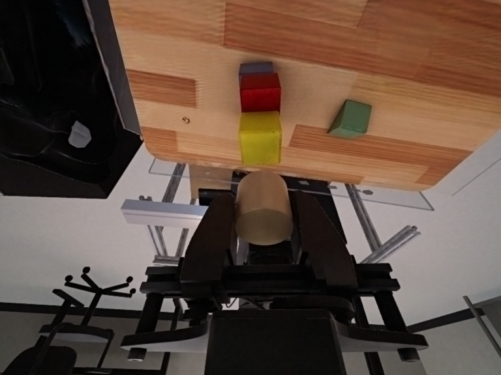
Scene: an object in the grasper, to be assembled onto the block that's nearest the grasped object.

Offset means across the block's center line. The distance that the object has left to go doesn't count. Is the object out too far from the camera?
Yes
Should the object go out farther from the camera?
No
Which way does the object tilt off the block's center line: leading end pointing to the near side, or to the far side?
far side
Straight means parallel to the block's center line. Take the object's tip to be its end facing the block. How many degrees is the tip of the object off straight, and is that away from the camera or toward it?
6°, away from the camera
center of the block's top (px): (260, 149)
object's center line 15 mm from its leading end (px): (263, 208)
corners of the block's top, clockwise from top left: (237, 133), (281, 130), (280, 164), (242, 166)
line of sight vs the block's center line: 36°
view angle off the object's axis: 41°
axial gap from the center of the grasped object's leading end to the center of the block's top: 36.1 mm
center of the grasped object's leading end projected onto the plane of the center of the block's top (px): (261, 152)
